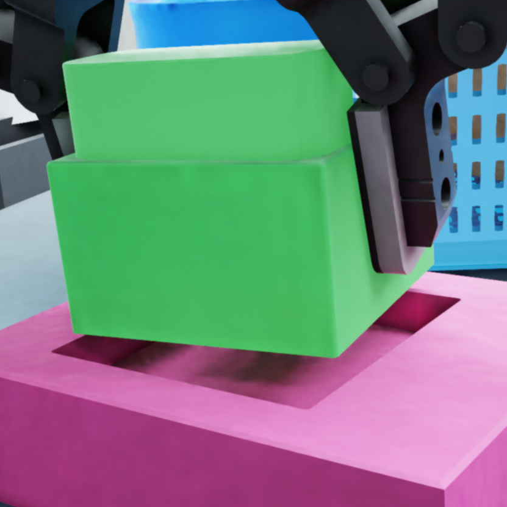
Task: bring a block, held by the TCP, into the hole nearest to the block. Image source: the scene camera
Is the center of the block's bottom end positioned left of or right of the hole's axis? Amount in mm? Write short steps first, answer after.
Bottom at [262, 296], hole at [262, 324]
Gap along the axis ≈ 5.8 mm
Pushed straight in, it lands at [264, 320]
Its miss has a component of 2.7 px right
Scale that way ≈ 4.37 px/mm
Offset = 2.7 / 4.37 = 0.6 mm
So: Right, 0.6 mm

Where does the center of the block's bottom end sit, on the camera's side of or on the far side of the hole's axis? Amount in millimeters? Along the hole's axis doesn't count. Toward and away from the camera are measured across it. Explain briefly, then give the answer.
Bottom at [262, 296], hole at [262, 324]
Gap along the axis ≈ 5.8 mm
Pushed straight in, it lands at [264, 320]
Its miss has a component of 4.3 px away from the camera
Scale that way ≈ 1.51 px/mm
Offset = 4.3 / 1.51 = 2.8 mm
So: Far side, 2.8 mm

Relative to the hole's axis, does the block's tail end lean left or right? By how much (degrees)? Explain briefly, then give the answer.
Bottom at [262, 296]
50 mm back along its center line: [241, 74]
If it were straight, that would be at [245, 74]
The difference has a component of 4.8 px left
At about 4.7 px/mm, that's 4.8 / 4.7 = 1.0 mm
Its tail end leans asin(1.0 / 50) = 1° that way, so its bottom points right
So: Left, 1 degree

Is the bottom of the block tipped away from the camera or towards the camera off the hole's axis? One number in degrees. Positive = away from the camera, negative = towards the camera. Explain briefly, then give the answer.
If it were straight, the block would be seen about 71° from end-on
It's seen about 72° from end-on
Its tail end leans 72 - 71 = 1° away from the camera, so its bottom points towards the camera
So: -1

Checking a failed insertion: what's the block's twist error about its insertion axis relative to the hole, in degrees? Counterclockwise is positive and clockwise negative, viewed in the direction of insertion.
9°

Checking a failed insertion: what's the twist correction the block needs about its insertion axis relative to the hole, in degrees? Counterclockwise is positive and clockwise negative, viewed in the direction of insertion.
-9°
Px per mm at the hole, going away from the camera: 1.5
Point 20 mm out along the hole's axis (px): [255, 240]
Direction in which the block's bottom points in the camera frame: [0.09, 0.94, 0.32]
